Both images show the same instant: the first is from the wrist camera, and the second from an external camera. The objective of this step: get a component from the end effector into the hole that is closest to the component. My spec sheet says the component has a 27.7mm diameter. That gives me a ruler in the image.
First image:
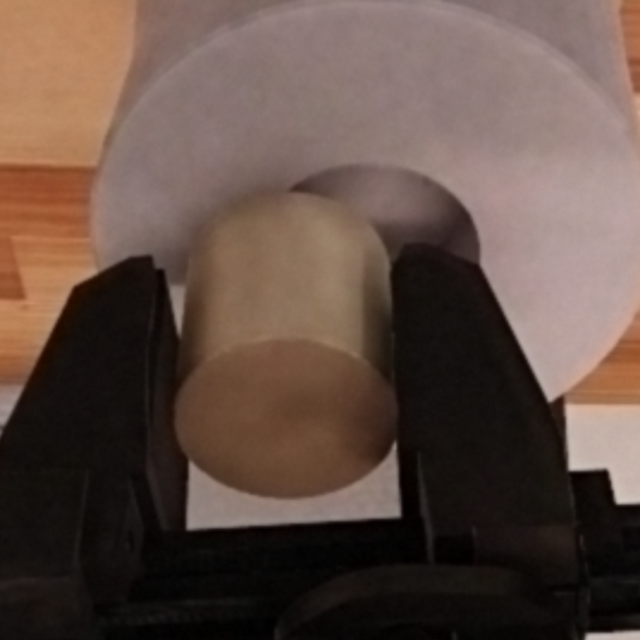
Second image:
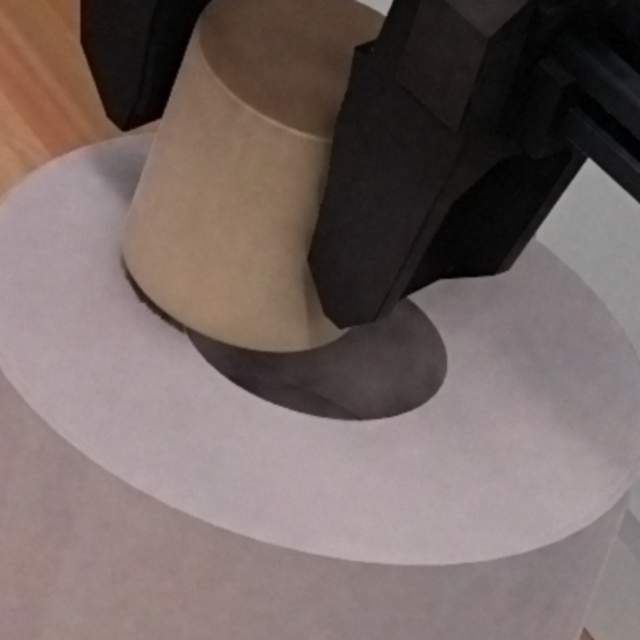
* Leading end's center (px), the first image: (289, 273)
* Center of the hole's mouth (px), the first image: (369, 255)
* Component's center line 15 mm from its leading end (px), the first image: (287, 345)
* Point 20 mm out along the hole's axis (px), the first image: (363, 352)
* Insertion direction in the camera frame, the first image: [0.07, -0.67, 0.74]
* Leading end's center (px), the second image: (240, 270)
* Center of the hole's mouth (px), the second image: (314, 334)
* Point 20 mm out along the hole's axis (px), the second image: (361, 186)
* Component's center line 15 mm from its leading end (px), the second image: (280, 166)
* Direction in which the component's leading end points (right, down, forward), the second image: [-0.25, 0.72, 0.64]
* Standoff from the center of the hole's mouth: 1.4 mm
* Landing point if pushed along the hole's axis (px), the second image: (237, 280)
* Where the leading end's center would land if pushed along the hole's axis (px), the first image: (289, 267)
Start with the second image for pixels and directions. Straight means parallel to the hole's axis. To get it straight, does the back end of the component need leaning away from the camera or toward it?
Away from the camera
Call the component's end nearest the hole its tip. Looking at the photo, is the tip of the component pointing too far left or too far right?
It's pointing too far left.
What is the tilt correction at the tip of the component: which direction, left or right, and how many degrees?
Right, 3.0°
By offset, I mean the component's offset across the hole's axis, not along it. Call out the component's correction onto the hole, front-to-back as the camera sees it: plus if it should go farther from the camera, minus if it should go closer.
-5.5 mm
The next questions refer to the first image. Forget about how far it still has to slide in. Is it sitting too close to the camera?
No
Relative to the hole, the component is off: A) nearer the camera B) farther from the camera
B
